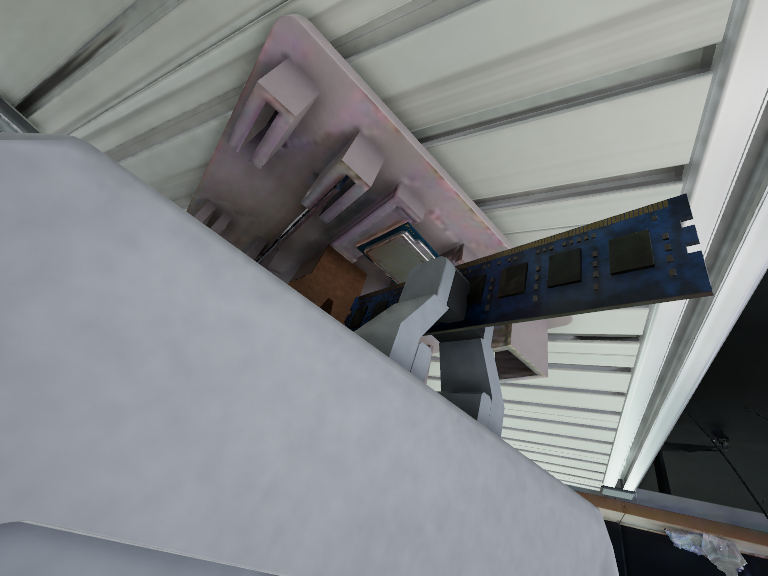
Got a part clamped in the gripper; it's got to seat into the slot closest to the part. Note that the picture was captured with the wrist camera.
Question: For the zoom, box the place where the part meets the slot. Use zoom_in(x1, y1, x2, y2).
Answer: zoom_in(270, 200, 610, 540)
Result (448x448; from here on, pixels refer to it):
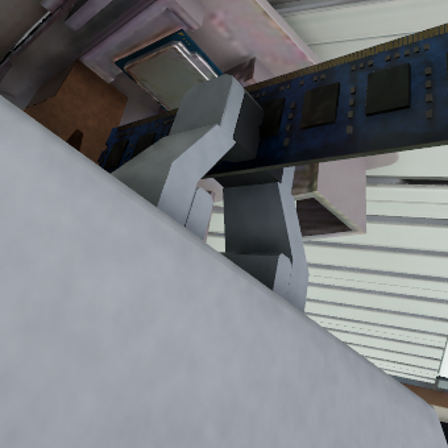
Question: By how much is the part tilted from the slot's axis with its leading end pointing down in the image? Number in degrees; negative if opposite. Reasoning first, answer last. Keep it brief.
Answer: Leading end at (99, 160)
50 mm back along its center line: (194, 138)
If it were straight, that would be at (191, 122)
The difference has a component of 15.1 px down in the image
At about 3.27 px/mm, that's 15.1 / 3.27 = 4.6 mm
Its tail end leans asin(4.6 / 50) = 5° that way, so its leading end points up in the image
=> -5
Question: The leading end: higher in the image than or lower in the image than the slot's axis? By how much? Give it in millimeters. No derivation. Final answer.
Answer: Lower, 3.9 mm
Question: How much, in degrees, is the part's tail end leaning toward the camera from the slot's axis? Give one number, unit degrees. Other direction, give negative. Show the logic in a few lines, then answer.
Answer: If it were straight, the part would be seen about 37° from end-on
It's seen about 36° from end-on
Its tail end leans 37 - 36 = 1° toward the camera, so its leading end points away from the camera
=> 1
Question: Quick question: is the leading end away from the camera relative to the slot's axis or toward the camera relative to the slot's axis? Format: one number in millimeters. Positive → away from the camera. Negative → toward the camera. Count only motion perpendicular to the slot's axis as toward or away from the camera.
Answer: 2.8
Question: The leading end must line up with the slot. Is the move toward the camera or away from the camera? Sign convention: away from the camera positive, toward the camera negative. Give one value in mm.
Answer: -2.8
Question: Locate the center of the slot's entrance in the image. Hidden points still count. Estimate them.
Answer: (64, 164)
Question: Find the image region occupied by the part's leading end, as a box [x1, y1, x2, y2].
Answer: [82, 128, 114, 194]
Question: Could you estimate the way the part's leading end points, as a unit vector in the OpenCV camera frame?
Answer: [-0.66, 0.21, 0.72]
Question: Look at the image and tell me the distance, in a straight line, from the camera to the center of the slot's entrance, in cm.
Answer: 18.3 cm
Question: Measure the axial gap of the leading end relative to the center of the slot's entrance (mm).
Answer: 19.5 mm
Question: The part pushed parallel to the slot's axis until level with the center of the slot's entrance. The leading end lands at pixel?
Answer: (73, 171)
